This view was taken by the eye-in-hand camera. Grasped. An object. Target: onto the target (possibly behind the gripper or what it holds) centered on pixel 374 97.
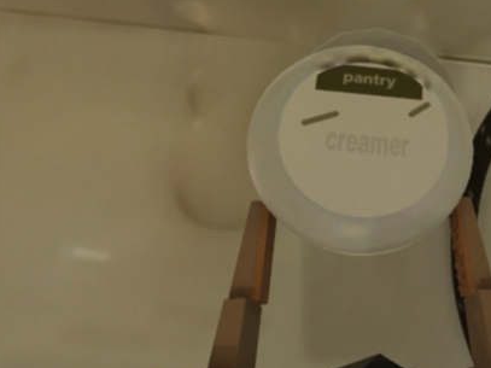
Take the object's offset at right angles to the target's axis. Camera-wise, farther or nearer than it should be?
Nearer
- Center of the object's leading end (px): (363, 151)
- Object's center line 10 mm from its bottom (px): (363, 142)
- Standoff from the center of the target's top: 6.5 mm
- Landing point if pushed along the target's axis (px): (363, 156)
